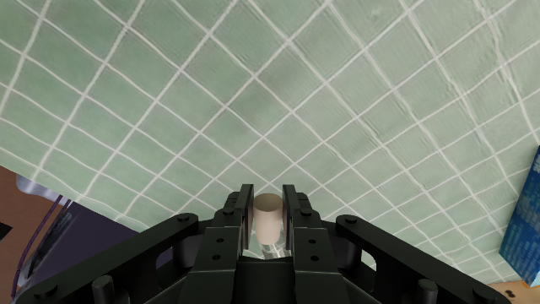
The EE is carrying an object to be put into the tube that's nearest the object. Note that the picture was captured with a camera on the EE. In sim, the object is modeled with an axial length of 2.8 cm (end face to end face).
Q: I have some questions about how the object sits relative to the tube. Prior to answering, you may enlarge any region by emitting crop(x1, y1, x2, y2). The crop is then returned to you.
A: crop(200, 180, 300, 280)
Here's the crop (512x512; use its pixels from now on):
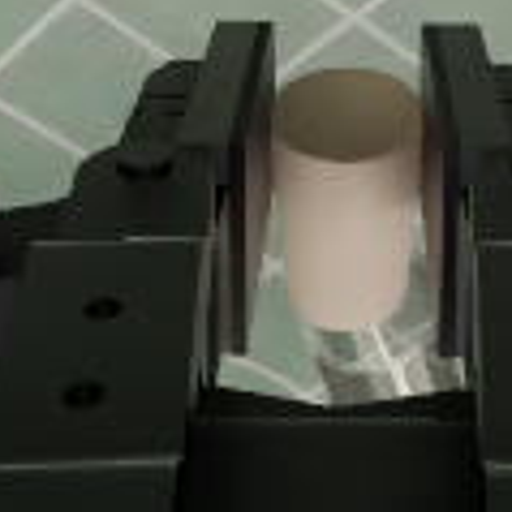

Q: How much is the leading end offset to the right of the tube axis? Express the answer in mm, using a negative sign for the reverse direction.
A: -2.2

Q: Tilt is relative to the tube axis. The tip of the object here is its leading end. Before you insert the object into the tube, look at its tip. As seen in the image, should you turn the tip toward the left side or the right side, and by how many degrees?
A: The right side, 16 degrees

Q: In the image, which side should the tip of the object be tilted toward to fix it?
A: Right

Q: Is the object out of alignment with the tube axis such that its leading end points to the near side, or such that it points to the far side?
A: Near side

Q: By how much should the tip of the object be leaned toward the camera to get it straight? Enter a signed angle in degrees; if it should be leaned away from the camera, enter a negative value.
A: -7°
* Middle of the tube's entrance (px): (369, 300)
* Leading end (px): (346, 288)
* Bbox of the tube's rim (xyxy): [305, 244, 434, 360]
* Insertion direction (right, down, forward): [0.22, 0.78, 0.59]
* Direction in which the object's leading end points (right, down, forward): [-0.01, 0.90, 0.43]
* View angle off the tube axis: 36°
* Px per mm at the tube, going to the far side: 6.5
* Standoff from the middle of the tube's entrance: 4.1 mm
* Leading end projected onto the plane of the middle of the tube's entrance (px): (353, 306)
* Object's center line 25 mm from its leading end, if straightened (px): (297, 163)
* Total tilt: 18°
